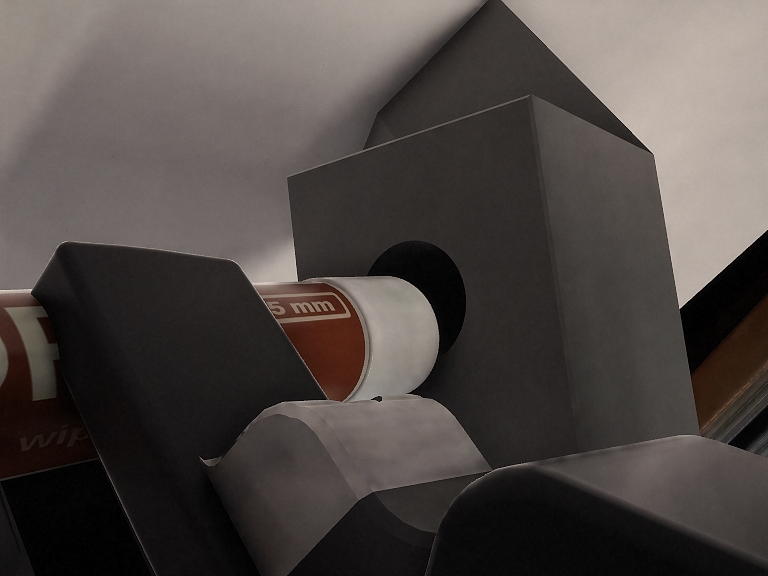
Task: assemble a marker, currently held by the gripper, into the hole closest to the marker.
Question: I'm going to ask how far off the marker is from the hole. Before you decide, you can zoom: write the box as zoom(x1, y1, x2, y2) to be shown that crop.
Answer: zoom(220, 180, 600, 560)
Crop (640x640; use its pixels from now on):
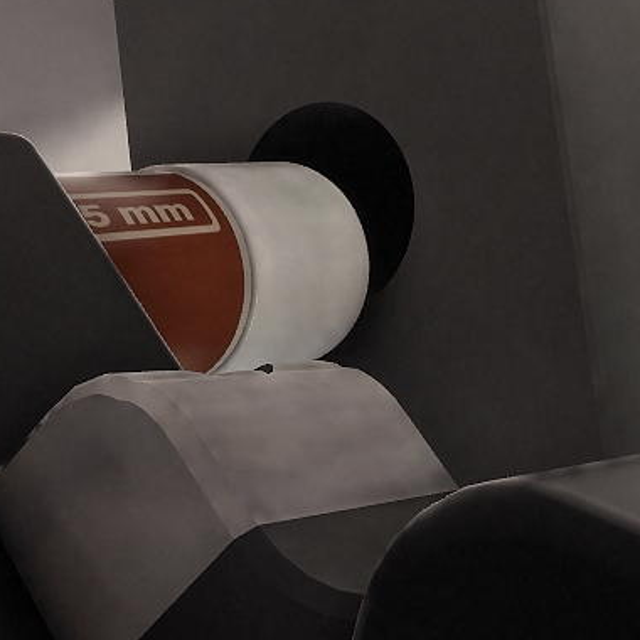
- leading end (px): [283, 263]
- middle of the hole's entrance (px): [322, 208]
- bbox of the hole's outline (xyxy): [237, 101, 414, 314]
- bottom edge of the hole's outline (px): [319, 314]
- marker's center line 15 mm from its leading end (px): [180, 276]
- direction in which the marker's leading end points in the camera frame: [0.56, -0.02, 0.82]
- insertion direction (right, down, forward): [0.58, 0.05, 0.81]
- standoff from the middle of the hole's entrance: 2.3 mm
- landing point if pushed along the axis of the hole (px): [298, 263]
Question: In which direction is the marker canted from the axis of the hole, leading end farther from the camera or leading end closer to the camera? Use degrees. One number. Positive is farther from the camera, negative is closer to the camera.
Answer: 1.4
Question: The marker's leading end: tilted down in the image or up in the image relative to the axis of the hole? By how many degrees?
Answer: up, 4.0°
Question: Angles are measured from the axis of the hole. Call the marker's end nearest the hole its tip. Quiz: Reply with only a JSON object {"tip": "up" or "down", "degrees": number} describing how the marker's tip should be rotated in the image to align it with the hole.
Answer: {"tip": "down", "degrees": 4.0}
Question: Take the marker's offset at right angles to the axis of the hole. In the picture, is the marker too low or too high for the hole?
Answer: It's too low in the picture.
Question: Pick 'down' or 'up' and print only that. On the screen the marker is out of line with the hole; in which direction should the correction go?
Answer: up
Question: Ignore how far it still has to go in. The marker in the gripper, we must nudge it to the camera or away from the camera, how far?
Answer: To the camera, 2.4 mm.
